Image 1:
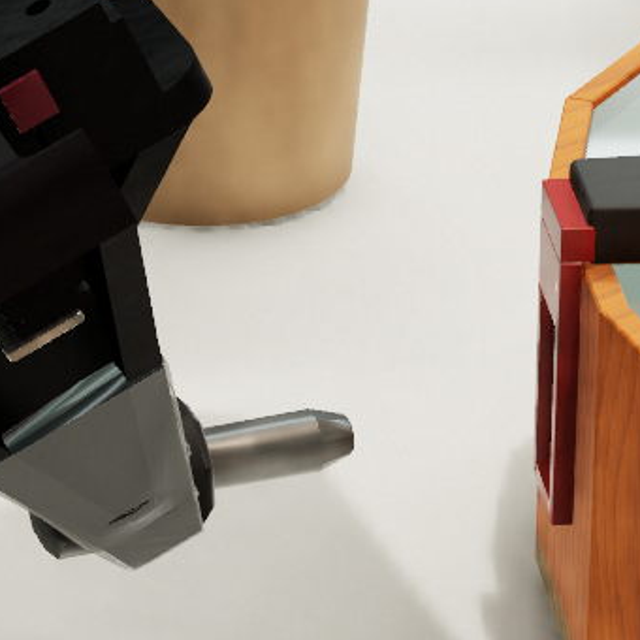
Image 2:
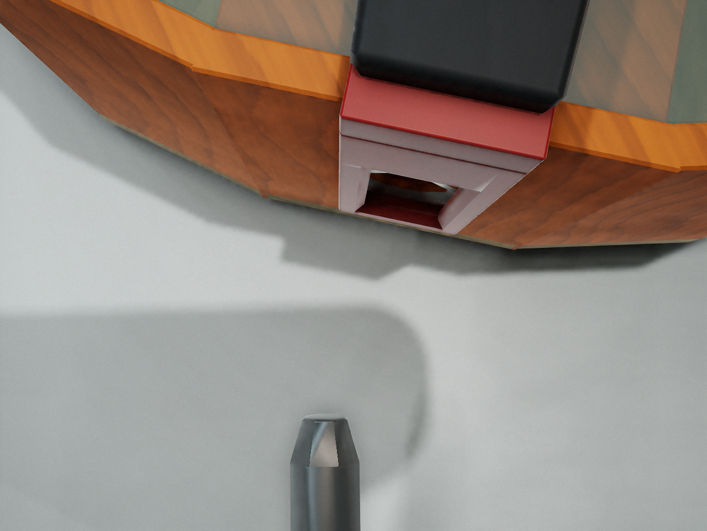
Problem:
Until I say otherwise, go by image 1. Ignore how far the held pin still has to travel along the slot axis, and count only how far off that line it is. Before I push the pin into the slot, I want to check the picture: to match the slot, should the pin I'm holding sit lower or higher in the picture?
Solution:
higher

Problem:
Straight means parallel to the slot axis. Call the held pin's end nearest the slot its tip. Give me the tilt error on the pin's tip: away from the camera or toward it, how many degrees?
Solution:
Away from the camera, 10°

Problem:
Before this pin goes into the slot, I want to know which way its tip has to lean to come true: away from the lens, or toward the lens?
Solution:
Toward the lens

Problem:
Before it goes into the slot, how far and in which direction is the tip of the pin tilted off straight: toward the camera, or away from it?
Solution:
10° away from the camera

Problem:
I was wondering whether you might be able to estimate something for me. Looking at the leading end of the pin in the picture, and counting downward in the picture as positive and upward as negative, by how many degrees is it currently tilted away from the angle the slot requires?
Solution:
-7°

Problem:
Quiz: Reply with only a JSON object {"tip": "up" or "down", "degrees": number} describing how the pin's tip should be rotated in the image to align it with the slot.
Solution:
{"tip": "down", "degrees": 7}

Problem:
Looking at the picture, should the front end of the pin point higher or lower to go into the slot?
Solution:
lower

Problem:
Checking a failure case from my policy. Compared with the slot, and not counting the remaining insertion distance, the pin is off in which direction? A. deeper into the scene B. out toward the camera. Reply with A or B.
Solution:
A
